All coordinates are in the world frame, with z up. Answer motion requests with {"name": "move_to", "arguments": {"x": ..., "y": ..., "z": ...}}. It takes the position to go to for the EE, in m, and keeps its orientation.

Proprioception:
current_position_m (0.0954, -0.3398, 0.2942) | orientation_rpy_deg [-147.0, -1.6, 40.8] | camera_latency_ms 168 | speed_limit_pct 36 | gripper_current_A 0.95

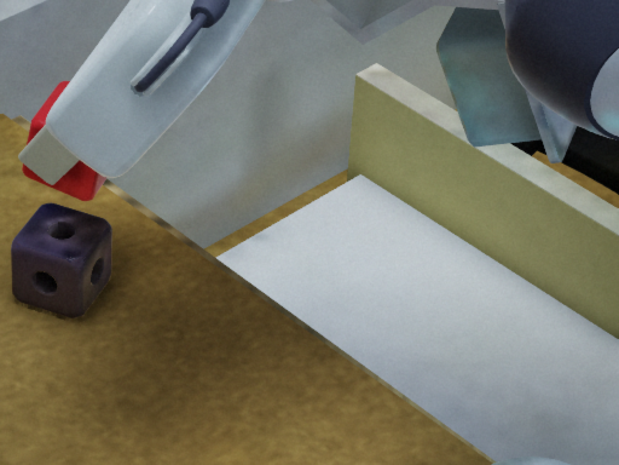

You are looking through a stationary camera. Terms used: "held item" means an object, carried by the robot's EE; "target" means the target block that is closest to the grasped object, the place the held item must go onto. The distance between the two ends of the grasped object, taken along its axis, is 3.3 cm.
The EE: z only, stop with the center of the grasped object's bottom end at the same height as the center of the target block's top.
{"name": "move_to", "arguments": {"x": 0.0954, "y": -0.3398, "z": 0.2693}}

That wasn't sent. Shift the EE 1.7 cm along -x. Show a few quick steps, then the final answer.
Now at (0.0954, -0.3398, 0.2942)
Move by (-0.0170, 0.0000, 0.0000)
x: 0.0954 - 0.0170 = 0.0784
y: -0.3398 + 0.0000 = -0.3398
z: 0.2942 + 0.0000 = 0.2942
So: {"name": "move_to", "arguments": {"x": 0.0784, "y": -0.3398, "z": 0.2942}}
